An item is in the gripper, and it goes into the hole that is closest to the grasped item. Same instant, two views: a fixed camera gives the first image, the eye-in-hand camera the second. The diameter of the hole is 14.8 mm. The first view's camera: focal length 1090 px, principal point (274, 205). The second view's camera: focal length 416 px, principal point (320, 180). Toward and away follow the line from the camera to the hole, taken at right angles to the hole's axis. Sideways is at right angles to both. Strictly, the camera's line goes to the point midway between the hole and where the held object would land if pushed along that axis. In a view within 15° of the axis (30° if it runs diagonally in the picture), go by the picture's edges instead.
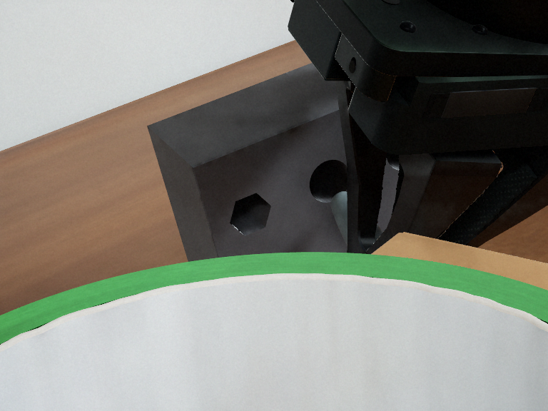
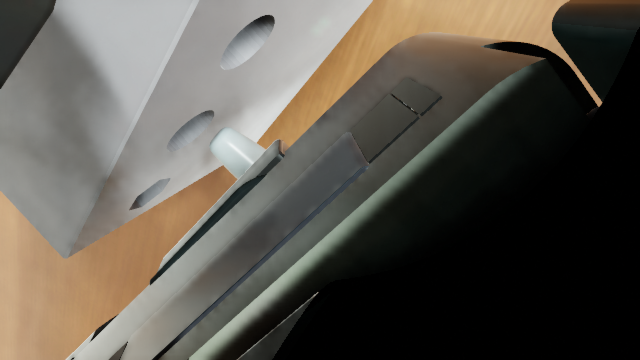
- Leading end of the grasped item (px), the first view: (339, 198)
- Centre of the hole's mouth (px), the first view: (329, 181)
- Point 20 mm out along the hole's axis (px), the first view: (359, 202)
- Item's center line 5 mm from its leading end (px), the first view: (346, 208)
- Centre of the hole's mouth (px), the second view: (191, 131)
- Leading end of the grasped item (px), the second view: (216, 135)
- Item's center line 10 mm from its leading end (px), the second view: (246, 160)
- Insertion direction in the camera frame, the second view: [-0.68, -0.73, 0.00]
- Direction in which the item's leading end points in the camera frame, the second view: [-0.72, -0.62, -0.32]
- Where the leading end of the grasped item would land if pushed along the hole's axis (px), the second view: (205, 123)
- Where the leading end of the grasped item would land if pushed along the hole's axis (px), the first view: (334, 194)
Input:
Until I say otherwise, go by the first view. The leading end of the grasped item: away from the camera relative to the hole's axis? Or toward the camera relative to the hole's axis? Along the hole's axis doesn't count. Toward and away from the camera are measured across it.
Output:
Away
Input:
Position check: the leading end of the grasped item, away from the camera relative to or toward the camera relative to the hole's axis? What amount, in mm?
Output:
4.4 mm away
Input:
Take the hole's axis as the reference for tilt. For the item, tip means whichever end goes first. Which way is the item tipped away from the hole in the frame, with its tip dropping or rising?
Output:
rising
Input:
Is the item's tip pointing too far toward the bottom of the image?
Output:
No
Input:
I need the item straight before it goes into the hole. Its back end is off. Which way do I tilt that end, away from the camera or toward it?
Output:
Toward the camera.
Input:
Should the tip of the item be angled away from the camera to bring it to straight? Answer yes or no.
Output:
yes
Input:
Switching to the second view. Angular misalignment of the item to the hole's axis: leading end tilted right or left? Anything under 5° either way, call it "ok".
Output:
Left
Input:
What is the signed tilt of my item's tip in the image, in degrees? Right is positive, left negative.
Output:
-8°
